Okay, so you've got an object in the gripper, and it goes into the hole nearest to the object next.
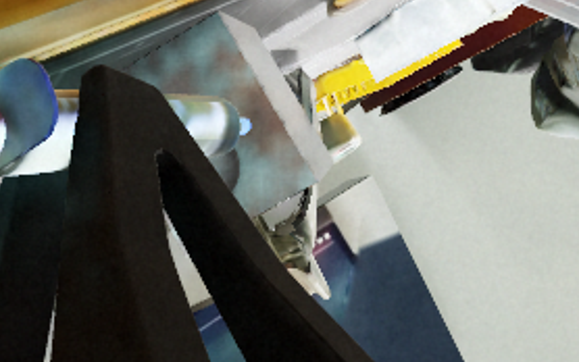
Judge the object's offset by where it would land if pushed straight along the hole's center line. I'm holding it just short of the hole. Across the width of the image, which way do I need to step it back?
To the left.
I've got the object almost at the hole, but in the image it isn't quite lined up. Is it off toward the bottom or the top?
top
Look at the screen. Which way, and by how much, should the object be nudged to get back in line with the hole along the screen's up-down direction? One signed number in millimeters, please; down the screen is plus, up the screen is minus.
+9 mm
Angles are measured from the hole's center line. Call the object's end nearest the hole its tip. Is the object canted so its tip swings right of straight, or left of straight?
Right
